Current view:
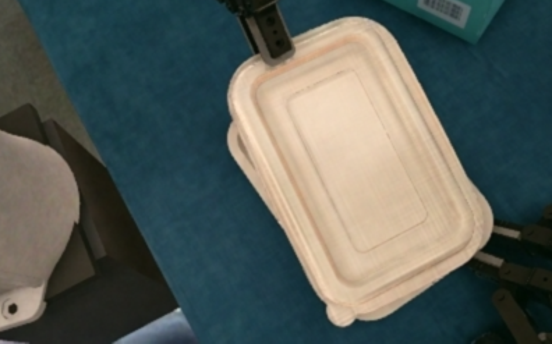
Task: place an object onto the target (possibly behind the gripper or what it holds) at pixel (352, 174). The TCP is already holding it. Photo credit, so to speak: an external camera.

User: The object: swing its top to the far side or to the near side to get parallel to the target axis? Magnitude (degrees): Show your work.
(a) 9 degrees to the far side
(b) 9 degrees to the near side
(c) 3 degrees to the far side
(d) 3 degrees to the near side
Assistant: Leading end at [355, 159]
10 mm back along its center line: [359, 157]
If it were straight, that would be at [355, 154]
The difference has a component of 2.3 px to the near side
At about 1.43 px/mm, that's 2.3 / 1.43 = 1.6 mm
Its top leans asin(1.6 / 10) = 9° that way, so its leading end points to the far side
Answer: a
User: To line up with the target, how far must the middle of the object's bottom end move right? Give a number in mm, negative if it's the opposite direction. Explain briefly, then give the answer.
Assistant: Leading end at [355, 159], target at [352, 174]
Gap along the axis ≈ 36.0 mm
Pushed straight on, it lands at [354, 175]
Its miss has a component of 1.9 px right
Scale that way ≈ 1.41 px/mm
Offset = 1.9 / 1.41 = 1.3 mm
Answer: -1.3
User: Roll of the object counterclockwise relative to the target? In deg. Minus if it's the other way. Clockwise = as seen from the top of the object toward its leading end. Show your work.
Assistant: Across its leading end, its midline runs from [294, 37] to [418, 287]
Matched to the target, that would run from [278, 46] to [435, 277]
So it's rolled about 8° clockwise
Answer: -8
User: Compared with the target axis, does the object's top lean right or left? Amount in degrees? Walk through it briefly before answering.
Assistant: Leading end at [355, 159]
10 mm back along its center line: [359, 157]
If it were straight, that would be at [355, 154]
The difference has a component of 4.6 px right
At about 1.55 px/mm, that's 4.6 / 1.55 = 3.0 mm
Its top leans asin(3.0 / 10) = 17° that way, so its leading end points left
Answer: right, 17 degrees
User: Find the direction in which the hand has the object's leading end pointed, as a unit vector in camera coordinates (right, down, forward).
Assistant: [-0.10, 0.19, 0.98]
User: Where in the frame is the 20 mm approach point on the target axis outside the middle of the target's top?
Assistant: [352, 166]
